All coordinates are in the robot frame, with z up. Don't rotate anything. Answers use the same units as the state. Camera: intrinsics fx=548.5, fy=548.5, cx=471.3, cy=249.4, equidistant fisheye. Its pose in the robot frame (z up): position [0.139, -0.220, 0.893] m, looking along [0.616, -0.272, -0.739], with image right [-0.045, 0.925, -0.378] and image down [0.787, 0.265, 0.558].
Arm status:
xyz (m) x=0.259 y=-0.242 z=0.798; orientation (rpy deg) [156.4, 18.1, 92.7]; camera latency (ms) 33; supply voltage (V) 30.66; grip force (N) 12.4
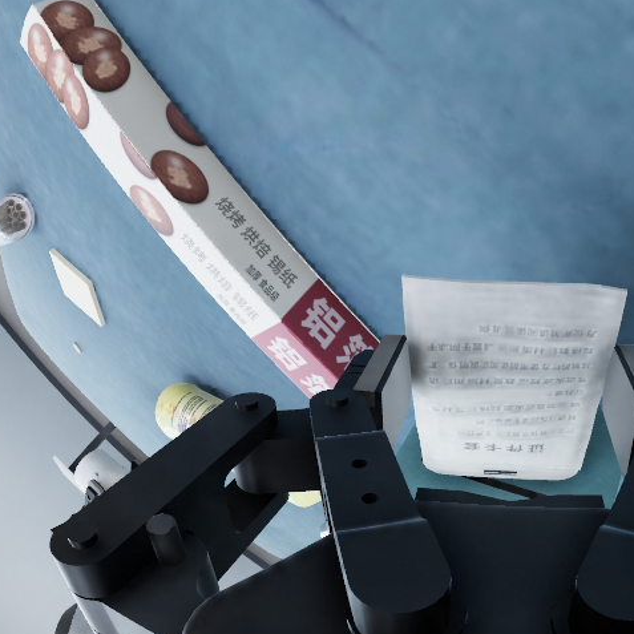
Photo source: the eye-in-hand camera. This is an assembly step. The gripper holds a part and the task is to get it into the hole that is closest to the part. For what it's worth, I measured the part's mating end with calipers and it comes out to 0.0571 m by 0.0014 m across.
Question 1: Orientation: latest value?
[156.4, 18.1, 92.7]
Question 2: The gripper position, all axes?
x=0.259 y=-0.242 z=0.798
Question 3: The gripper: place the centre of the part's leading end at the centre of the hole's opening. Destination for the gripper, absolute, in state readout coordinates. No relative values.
x=0.262 y=-0.241 z=0.800
